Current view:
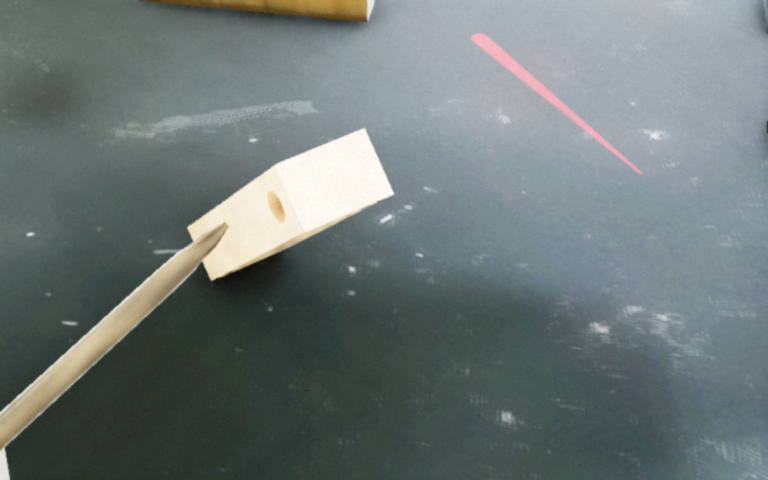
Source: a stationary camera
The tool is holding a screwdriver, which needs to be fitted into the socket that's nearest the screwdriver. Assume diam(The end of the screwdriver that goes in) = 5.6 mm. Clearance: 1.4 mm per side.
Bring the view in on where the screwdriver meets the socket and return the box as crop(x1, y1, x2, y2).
crop(130, 90, 360, 320)
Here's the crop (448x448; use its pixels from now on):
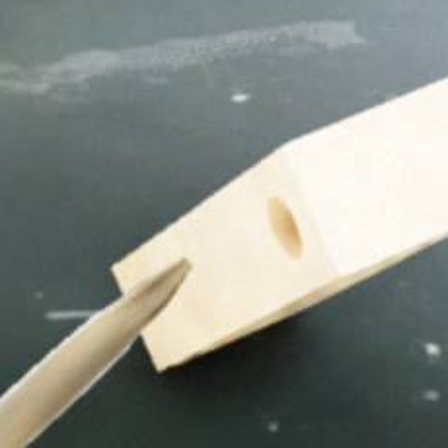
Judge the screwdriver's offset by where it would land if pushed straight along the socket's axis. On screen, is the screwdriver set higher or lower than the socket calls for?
higher
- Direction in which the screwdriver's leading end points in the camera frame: [0.67, -0.65, 0.36]
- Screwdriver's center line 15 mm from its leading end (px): (97, 344)
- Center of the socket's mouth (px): (284, 228)
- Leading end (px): (188, 261)
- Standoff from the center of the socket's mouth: 13 mm
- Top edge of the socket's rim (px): (271, 195)
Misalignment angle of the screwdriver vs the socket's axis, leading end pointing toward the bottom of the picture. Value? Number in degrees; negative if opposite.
-18.8
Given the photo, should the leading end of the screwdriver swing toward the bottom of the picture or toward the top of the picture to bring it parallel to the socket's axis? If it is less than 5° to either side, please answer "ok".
Down
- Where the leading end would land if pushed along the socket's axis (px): (281, 222)
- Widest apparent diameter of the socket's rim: 70 px
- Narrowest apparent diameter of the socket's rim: 24 px
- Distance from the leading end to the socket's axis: 1 mm
